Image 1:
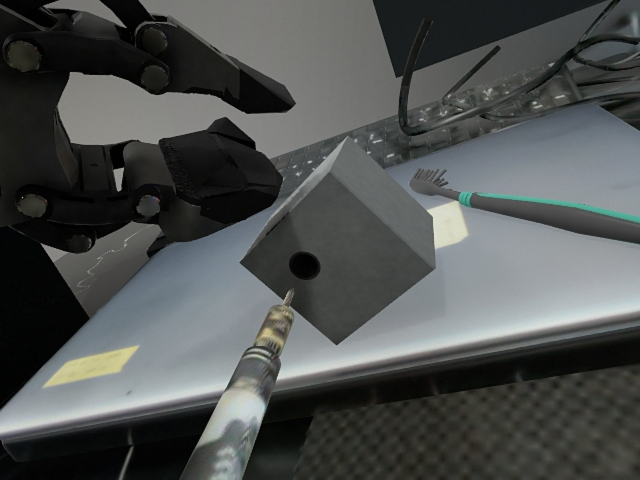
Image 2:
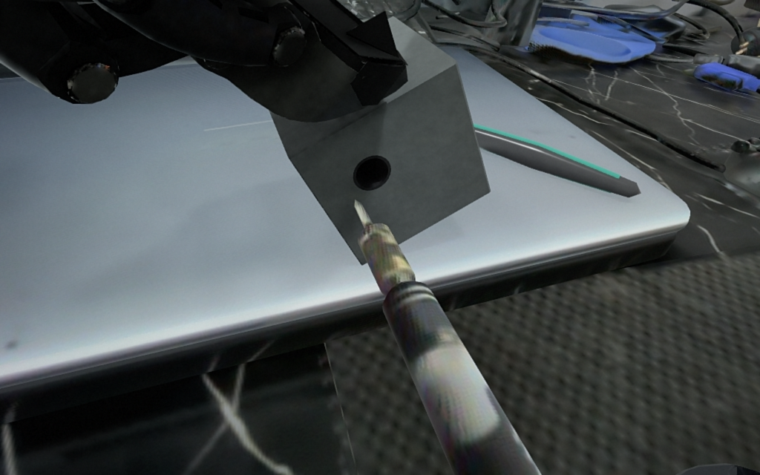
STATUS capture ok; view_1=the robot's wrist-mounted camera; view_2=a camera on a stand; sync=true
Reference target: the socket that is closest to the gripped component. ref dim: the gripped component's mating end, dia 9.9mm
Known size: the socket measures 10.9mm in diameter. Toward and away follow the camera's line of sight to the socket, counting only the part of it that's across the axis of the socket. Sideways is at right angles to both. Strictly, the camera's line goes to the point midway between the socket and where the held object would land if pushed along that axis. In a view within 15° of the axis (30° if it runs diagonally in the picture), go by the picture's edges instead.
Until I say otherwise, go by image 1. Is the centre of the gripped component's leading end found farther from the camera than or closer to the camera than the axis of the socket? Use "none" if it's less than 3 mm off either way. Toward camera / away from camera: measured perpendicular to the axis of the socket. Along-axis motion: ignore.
farther
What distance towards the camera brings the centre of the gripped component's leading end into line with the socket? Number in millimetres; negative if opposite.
+9.3
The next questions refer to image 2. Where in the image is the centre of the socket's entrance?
[372, 173]
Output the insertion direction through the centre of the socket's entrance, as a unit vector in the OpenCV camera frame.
[-0.35, -0.61, 0.71]
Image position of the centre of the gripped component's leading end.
[355, 199]
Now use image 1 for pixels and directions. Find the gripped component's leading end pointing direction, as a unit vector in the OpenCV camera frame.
[0.18, -0.46, 0.87]
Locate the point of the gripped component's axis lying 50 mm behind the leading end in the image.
[256, 374]
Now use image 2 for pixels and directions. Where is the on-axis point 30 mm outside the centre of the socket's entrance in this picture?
[408, 229]
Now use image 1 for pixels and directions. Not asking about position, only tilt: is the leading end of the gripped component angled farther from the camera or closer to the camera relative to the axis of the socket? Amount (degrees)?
closer, 1°
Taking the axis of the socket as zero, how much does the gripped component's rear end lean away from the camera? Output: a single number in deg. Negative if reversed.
+1
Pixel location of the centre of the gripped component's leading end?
[293, 288]
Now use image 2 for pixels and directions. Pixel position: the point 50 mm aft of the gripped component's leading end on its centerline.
[416, 318]
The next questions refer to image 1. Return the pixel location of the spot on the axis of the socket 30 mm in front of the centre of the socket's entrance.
[286, 307]
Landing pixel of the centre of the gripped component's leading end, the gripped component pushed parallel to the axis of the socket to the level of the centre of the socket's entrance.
[295, 283]
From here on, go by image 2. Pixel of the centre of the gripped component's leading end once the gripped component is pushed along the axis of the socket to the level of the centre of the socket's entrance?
[351, 192]
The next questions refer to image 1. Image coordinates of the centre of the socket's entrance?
[304, 265]
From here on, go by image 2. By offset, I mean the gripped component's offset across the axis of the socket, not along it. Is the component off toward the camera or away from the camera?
away from the camera
